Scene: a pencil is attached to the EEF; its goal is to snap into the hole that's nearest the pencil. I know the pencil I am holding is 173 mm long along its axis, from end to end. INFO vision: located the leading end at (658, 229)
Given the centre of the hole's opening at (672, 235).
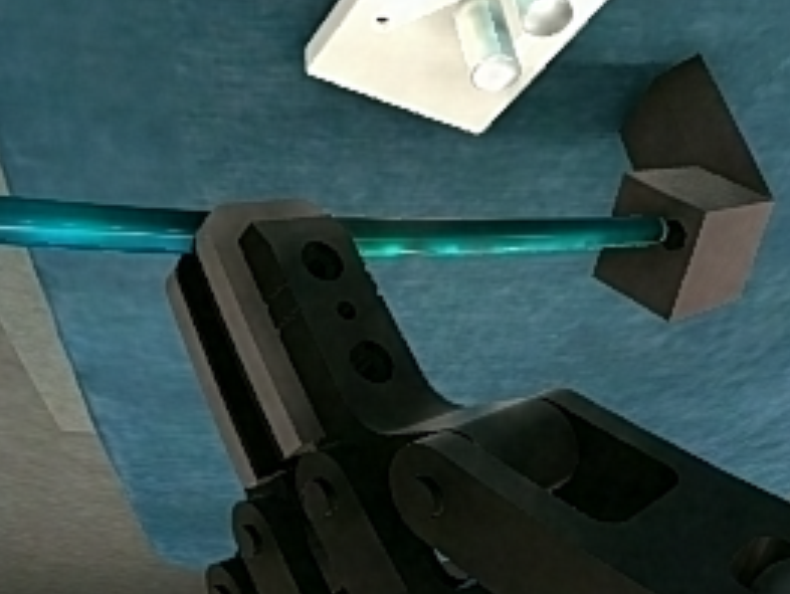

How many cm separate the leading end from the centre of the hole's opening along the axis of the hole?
0.1 cm
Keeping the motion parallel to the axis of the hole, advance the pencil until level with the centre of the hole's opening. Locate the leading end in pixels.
(661, 229)
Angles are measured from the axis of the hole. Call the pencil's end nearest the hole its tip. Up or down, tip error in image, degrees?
Down 4°
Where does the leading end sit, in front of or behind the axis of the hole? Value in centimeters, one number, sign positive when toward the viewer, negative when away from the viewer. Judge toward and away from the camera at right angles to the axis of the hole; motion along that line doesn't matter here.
-0.3
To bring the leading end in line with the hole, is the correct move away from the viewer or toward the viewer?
Toward
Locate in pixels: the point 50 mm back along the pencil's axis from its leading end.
(520, 235)
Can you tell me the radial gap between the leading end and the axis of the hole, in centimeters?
0.4 cm
